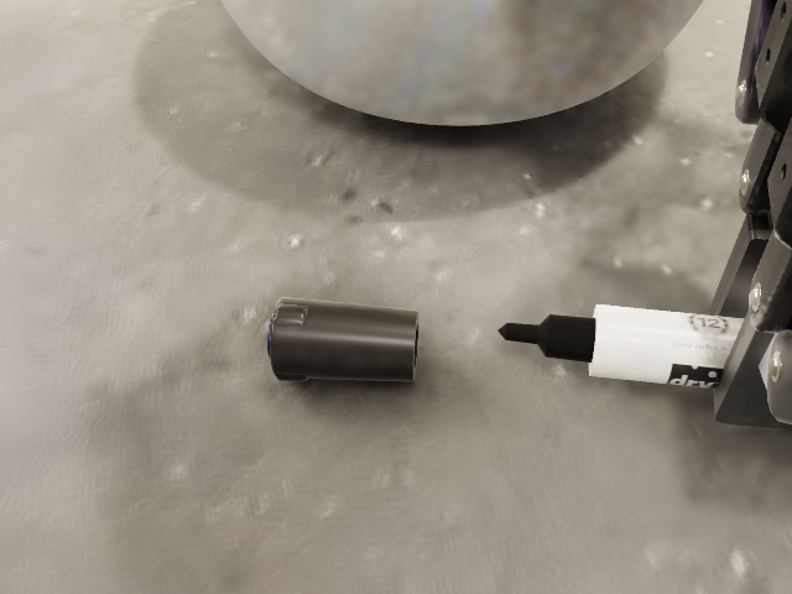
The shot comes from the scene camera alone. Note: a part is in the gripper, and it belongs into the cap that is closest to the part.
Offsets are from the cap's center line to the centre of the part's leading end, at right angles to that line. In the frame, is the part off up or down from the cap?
up
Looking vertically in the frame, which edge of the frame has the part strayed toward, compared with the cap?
The top edge
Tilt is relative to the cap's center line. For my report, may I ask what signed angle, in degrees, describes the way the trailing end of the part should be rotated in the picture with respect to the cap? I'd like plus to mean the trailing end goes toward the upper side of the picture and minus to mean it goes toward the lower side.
+2°
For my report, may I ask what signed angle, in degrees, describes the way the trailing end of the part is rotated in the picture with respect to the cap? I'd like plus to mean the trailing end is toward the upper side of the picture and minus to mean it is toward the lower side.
-2°
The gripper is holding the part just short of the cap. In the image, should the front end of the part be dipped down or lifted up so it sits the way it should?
down
